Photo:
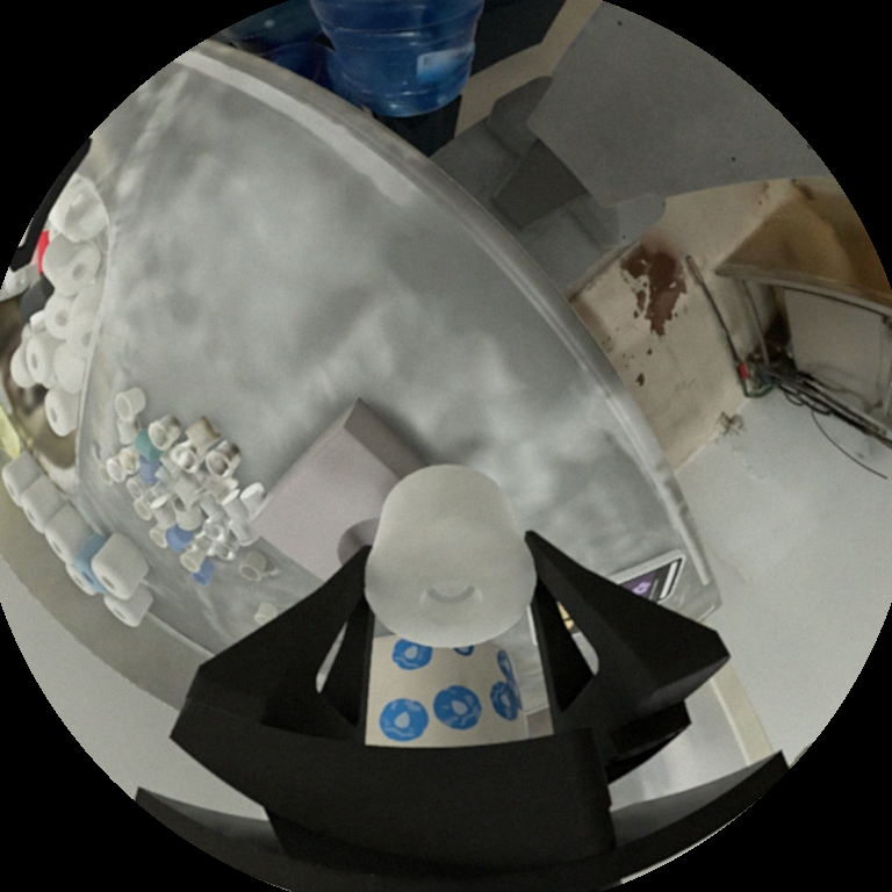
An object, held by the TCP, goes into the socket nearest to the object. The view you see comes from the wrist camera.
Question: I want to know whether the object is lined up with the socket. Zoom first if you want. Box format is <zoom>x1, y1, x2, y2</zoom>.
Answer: <zoom>250, 330, 690, 770</zoom>
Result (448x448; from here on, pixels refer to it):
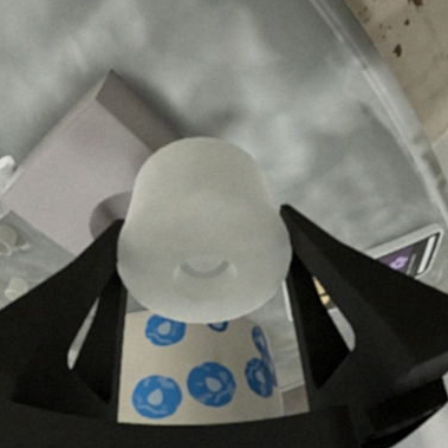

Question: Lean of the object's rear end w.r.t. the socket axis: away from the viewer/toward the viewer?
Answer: toward

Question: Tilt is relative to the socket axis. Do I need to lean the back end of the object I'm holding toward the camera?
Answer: No.

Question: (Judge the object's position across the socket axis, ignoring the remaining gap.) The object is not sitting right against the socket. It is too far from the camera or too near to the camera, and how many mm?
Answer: Too near to the camera, by 39.3 mm.

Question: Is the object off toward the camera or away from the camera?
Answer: toward the camera

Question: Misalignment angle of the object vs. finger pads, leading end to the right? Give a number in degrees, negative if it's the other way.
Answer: 0

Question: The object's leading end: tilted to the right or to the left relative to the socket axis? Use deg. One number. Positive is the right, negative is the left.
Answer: +2

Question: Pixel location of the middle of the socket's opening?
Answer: (143, 232)

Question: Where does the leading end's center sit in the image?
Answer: (200, 198)

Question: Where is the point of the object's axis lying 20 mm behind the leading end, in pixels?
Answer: (202, 227)

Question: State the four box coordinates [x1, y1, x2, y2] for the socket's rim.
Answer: [89, 190, 199, 266]

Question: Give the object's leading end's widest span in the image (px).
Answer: 133

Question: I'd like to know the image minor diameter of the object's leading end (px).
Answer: 111

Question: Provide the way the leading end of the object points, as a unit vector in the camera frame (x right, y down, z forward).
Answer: [-0.03, -0.32, 0.95]

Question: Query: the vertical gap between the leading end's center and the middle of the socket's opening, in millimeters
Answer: 15.2

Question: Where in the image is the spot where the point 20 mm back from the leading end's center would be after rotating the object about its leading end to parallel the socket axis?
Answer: (203, 232)

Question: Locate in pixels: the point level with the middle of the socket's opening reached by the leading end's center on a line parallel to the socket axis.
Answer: (199, 177)
